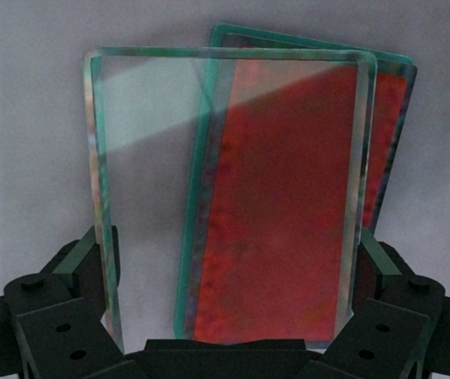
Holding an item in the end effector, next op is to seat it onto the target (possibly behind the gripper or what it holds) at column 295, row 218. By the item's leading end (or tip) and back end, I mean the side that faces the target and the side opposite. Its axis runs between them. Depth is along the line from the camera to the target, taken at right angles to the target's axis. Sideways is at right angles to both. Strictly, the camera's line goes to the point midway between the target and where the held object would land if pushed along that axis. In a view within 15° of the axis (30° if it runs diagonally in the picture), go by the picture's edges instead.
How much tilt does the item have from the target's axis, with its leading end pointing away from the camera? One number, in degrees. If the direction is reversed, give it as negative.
8

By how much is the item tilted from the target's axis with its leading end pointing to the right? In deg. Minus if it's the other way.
10

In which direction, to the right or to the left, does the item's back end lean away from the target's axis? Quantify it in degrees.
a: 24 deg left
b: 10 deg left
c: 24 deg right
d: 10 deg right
b

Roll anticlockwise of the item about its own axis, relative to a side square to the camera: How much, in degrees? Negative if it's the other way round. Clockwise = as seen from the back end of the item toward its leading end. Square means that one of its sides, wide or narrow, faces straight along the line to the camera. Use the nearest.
1

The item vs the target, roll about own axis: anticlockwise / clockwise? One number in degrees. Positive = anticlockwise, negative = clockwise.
9

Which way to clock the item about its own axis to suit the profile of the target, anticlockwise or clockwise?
Clockwise

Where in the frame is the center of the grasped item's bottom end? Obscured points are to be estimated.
(228, 257)

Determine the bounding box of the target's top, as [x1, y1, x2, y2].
[178, 29, 424, 354]

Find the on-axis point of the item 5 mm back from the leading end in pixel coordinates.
(228, 265)

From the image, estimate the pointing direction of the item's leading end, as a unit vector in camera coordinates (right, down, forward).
[-0.04, -0.32, 0.95]

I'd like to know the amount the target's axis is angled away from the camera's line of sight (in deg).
31

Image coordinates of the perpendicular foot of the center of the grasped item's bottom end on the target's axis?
(314, 241)

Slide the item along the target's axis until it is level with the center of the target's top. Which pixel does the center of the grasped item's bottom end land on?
(218, 231)

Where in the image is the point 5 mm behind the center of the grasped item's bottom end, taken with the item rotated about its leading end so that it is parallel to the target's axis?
(232, 265)
